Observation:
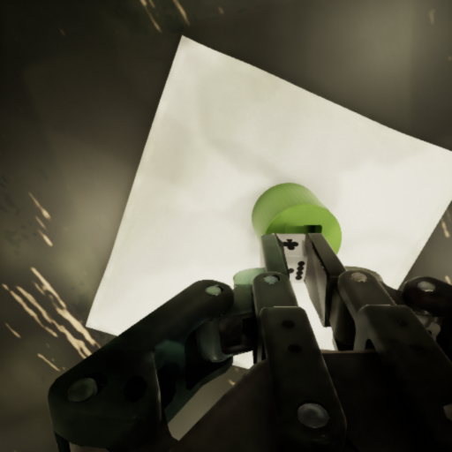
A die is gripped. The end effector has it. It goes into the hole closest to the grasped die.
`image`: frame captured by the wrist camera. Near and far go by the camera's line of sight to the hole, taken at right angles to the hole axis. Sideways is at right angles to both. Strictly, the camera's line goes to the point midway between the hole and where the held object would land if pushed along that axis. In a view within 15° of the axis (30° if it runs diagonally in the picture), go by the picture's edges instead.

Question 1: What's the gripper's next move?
Tilt the die's tail end 11 deg right and 11 deg towards the camera, pivoting on its leading end. Shift the die 0.007 m right and 0.004 m away from the camera. Then guide it straight in.
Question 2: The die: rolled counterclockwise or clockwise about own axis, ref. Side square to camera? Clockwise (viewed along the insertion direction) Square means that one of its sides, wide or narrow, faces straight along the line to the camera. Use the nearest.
Clockwise
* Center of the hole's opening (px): (302, 242)
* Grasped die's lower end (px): (285, 246)
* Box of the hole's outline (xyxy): [283, 224, 322, 260]
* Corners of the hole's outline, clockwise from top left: (285, 226), (322, 224), (319, 258), (283, 260)
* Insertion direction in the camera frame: [-0.09, -0.39, 0.92]
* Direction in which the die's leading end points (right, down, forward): [-0.02, -0.62, 0.79]
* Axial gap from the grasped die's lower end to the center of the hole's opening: 0.003 m
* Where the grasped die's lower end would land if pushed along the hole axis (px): (284, 243)
